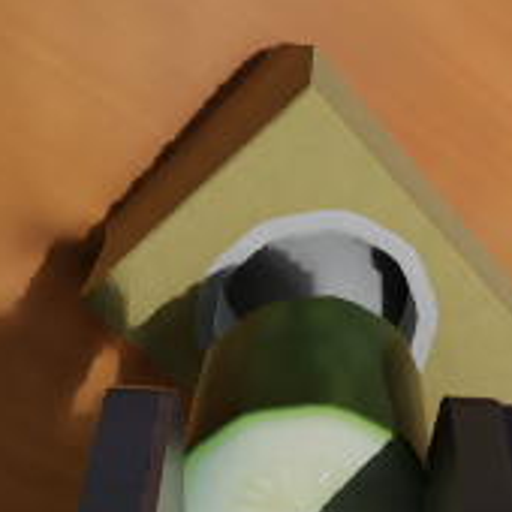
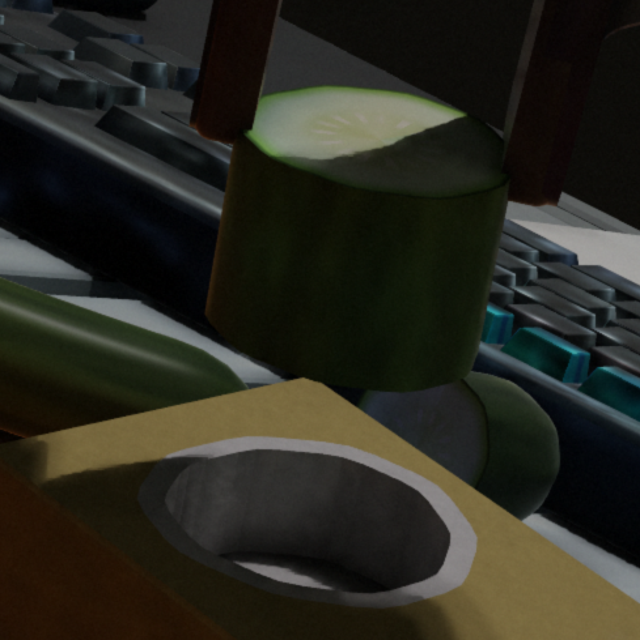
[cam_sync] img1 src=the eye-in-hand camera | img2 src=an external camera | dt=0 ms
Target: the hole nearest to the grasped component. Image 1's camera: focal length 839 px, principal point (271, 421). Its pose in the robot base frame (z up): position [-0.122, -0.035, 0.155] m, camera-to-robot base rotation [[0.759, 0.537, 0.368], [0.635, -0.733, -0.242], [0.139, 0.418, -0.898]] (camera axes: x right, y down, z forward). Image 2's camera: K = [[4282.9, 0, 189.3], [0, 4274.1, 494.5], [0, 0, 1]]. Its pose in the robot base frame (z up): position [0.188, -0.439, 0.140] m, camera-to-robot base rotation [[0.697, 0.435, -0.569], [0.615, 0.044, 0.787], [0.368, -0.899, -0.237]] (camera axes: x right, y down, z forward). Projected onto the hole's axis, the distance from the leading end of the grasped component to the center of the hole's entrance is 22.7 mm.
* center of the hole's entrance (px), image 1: (316, 324)
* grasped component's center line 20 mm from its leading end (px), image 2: (374, 163)
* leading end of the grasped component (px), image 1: (310, 395)
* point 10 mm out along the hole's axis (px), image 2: (326, 440)

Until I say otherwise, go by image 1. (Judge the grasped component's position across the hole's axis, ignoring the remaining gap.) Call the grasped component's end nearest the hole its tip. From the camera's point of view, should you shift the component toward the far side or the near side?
The far side

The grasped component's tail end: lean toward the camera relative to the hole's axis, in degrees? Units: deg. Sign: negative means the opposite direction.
1.0

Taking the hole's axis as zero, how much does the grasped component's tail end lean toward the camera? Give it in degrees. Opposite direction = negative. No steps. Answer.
1.0
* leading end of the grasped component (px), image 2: (344, 328)

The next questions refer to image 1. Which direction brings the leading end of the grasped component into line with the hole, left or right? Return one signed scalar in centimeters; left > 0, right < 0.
-0.04
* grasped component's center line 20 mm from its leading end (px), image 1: (303, 494)
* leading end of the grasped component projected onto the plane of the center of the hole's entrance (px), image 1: (314, 309)

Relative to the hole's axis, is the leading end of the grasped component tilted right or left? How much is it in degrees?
right, 1.0°

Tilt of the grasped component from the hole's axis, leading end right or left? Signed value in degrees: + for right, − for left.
1.0
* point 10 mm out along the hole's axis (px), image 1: (314, 359)
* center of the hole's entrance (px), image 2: (310, 518)
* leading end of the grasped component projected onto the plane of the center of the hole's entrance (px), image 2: (308, 506)
